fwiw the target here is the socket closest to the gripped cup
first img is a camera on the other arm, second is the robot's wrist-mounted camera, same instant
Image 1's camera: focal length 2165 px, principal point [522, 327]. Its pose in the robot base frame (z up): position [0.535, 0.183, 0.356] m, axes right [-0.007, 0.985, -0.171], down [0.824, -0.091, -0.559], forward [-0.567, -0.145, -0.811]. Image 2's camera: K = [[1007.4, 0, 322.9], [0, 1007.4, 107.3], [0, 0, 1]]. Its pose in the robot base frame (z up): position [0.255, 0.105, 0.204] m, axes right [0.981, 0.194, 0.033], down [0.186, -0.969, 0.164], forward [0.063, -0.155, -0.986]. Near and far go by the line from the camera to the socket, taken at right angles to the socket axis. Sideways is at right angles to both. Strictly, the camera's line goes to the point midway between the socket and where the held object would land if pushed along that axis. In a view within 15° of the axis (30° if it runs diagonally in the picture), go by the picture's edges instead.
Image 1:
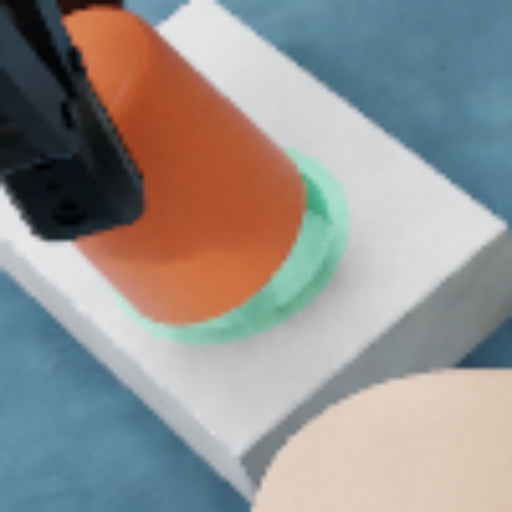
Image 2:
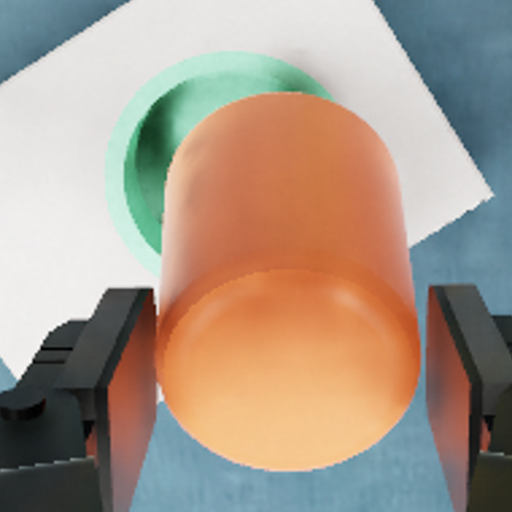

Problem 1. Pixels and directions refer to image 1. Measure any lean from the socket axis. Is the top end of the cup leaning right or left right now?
Left
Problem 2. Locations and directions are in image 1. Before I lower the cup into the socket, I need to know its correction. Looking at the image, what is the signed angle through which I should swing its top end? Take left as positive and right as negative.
-14°
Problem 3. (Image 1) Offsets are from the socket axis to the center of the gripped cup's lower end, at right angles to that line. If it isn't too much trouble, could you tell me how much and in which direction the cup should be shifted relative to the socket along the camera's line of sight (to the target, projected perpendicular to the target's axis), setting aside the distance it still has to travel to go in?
10.4 mm away from the camera
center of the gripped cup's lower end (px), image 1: [211, 231]
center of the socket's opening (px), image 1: [227, 240]
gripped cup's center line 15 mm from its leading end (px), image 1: [172, 193]
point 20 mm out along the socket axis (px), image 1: [201, 184]
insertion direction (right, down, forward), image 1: [0.17, 0.56, 0.81]
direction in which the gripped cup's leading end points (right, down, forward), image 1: [0.41, 0.48, 0.77]
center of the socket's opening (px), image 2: [233, 179]
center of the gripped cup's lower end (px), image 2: [283, 198]
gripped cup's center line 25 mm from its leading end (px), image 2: [282, 269]
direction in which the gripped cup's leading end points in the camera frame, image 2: [-0.03, -0.41, 0.91]
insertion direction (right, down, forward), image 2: [-0.03, -0.16, 0.99]
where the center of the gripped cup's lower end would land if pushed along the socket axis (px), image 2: [284, 177]
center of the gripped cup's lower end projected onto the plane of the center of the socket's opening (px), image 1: [233, 278]
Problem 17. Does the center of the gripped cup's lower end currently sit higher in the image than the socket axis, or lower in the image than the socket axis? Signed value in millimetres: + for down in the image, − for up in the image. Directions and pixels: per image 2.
-0.2
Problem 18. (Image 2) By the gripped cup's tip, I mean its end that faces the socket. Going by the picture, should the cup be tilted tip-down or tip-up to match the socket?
tip-down
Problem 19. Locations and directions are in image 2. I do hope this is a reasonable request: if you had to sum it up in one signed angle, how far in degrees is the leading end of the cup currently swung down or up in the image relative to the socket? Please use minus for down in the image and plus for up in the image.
+15°
